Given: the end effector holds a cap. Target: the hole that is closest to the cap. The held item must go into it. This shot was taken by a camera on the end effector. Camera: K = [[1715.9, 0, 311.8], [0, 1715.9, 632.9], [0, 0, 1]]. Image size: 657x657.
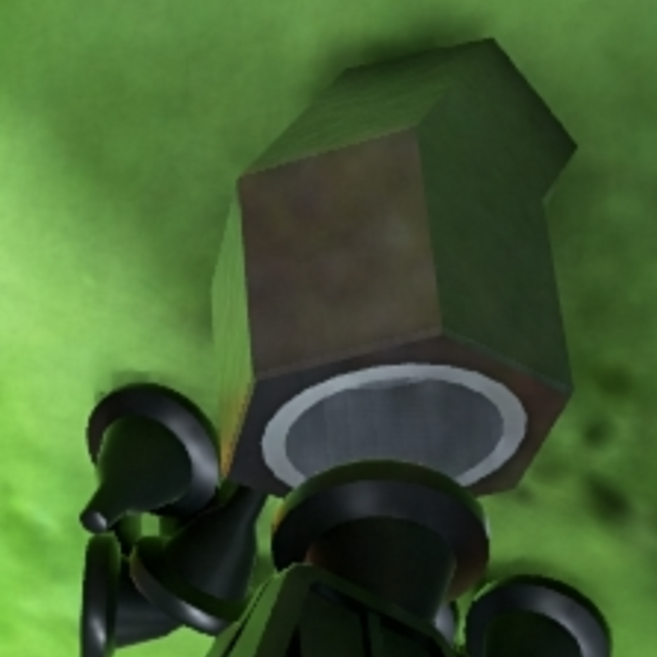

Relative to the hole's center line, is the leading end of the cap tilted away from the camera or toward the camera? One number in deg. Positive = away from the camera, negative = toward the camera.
12
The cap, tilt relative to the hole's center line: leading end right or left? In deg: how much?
5 deg right
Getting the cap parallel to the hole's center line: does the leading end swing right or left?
Left
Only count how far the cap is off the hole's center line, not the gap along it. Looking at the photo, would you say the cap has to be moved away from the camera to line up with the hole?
Yes
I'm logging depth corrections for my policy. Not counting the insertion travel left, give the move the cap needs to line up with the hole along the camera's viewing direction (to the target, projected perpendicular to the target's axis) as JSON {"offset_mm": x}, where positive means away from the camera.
{"offset_mm": 7}
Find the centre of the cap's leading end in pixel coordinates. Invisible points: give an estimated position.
x=380, y=523
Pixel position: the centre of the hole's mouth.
x=394, y=438
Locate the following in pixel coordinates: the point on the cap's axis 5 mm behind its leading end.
x=380, y=577
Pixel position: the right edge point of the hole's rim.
x=504, y=426
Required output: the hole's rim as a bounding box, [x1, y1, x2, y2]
[284, 377, 503, 493]
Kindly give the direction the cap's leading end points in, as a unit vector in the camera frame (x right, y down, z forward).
[0.03, -0.81, 0.59]
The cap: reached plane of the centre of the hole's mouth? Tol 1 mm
No
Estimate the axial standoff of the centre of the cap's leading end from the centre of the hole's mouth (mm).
11
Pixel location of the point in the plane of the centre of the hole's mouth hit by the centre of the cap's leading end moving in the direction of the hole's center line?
x=366, y=394
